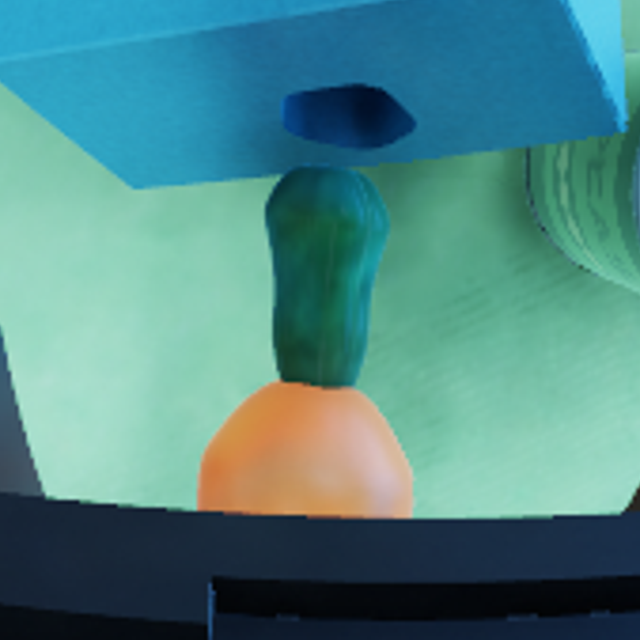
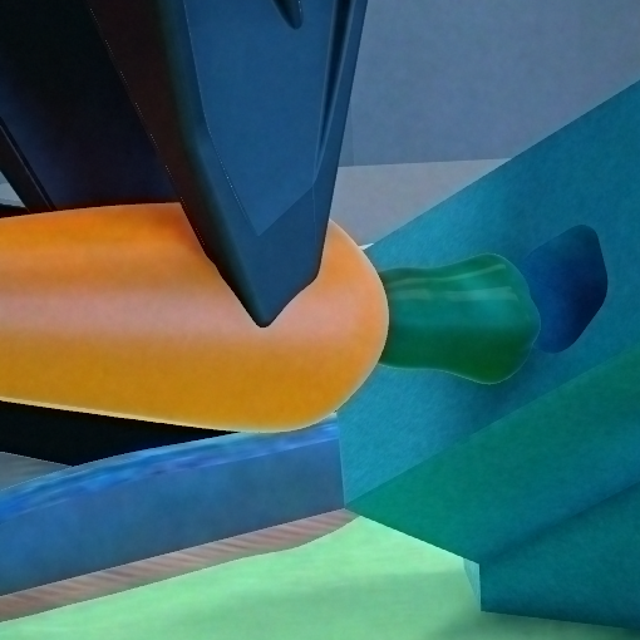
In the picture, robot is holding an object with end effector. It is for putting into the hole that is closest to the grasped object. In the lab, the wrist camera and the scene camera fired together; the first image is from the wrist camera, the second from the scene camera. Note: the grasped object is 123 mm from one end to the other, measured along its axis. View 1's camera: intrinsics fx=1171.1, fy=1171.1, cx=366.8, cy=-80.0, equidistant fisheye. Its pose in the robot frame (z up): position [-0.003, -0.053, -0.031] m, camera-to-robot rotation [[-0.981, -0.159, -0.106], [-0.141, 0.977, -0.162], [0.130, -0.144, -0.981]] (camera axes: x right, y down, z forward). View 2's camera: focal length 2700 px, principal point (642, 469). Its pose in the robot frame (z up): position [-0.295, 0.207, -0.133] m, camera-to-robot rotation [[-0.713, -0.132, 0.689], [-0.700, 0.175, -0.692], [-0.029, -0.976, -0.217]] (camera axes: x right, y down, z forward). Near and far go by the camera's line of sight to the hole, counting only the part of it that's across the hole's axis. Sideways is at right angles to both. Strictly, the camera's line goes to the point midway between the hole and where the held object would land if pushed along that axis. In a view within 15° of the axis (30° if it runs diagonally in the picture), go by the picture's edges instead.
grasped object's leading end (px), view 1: (328, 167)
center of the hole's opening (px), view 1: (347, 118)
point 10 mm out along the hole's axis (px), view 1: (342, 184)
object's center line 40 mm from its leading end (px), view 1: (309, 454)
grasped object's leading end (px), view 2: (516, 320)
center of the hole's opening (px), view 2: (558, 289)
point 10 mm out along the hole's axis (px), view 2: (511, 264)
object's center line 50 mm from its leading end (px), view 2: (241, 309)
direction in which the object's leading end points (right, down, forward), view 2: [0.65, -0.01, 0.76]
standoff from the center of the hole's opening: 4.7 mm
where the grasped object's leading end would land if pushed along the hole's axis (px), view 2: (538, 332)
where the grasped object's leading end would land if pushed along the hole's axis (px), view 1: (331, 137)

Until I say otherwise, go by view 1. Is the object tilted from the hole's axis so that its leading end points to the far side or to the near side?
near side

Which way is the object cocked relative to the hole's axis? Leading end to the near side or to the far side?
near side

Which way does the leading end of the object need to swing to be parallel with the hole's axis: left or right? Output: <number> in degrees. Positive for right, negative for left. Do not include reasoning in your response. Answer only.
1

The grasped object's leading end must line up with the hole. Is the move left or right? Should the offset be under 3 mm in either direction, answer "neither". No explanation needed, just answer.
neither

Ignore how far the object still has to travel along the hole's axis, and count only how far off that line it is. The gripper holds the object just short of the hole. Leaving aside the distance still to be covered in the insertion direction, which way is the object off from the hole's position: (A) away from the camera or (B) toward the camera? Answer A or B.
A

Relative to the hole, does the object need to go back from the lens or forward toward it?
Forward toward the lens, 6.4 mm.

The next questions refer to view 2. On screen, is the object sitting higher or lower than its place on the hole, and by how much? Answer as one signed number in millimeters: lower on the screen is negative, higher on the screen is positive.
-6.7 mm

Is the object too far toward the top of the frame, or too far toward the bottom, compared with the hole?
Too far toward the bottom
